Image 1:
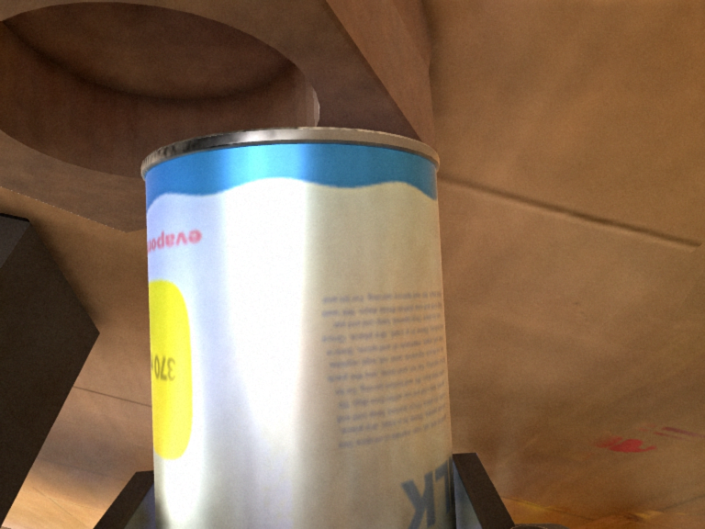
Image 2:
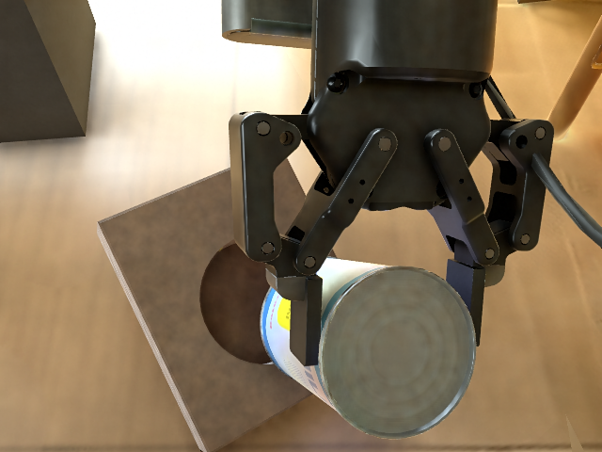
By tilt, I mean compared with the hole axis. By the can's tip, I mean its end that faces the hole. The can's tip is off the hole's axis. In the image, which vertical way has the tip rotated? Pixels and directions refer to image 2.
Up

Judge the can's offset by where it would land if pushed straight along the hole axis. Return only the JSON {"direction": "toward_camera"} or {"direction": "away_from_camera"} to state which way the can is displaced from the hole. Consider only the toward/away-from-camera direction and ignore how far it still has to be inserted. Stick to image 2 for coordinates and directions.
{"direction": "away_from_camera"}

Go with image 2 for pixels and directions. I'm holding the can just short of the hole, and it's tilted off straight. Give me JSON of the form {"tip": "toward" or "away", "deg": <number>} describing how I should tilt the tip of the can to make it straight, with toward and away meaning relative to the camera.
{"tip": "toward", "deg": 3}

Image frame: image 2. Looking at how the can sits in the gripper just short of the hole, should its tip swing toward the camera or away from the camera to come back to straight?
Its tip should swing 3° toward the camera.

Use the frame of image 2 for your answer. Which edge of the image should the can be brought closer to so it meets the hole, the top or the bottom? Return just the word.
top

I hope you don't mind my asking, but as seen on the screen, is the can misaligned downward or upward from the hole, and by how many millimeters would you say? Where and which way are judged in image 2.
Downward, 22.4 mm

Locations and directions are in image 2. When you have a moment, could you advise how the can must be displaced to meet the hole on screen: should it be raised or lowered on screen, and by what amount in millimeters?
Raised, 22.4 mm
